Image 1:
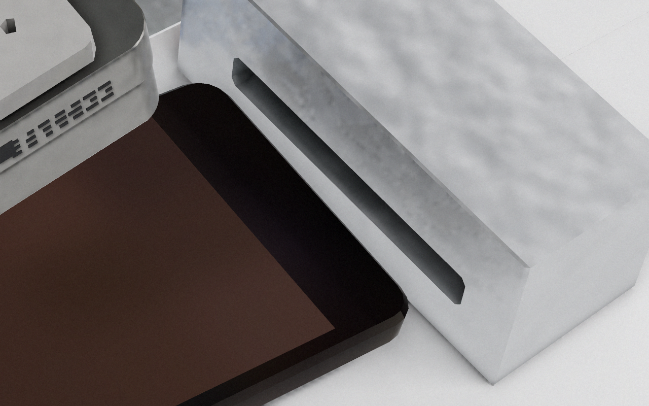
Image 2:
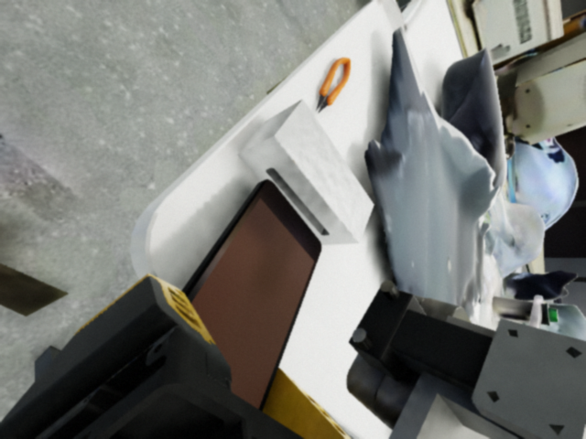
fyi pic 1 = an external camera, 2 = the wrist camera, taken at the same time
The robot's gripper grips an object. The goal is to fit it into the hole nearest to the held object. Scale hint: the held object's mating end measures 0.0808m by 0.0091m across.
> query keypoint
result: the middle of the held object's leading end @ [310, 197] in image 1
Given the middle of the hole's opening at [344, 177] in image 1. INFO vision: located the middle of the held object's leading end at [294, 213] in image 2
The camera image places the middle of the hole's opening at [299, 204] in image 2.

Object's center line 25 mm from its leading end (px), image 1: [224, 235]
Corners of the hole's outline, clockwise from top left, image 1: [234, 53], [466, 282], [459, 308], [231, 81]
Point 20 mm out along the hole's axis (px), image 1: [278, 218]
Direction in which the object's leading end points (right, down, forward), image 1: [0.76, -0.34, 0.55]
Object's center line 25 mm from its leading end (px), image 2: [283, 236]
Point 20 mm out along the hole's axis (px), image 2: [289, 222]
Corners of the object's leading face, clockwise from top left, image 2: [263, 181], [271, 178], [322, 242], [314, 243]
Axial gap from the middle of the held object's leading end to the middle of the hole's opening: 10 mm
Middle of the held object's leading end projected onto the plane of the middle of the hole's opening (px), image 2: [300, 204]
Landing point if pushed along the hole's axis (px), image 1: [343, 177]
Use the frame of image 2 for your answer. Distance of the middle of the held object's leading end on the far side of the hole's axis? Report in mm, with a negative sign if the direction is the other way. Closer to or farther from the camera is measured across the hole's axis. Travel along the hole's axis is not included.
0
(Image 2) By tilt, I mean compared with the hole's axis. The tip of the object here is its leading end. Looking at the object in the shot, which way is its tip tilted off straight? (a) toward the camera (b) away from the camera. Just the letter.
b
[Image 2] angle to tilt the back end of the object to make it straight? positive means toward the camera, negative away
-9°
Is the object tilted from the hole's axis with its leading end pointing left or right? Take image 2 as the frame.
Left
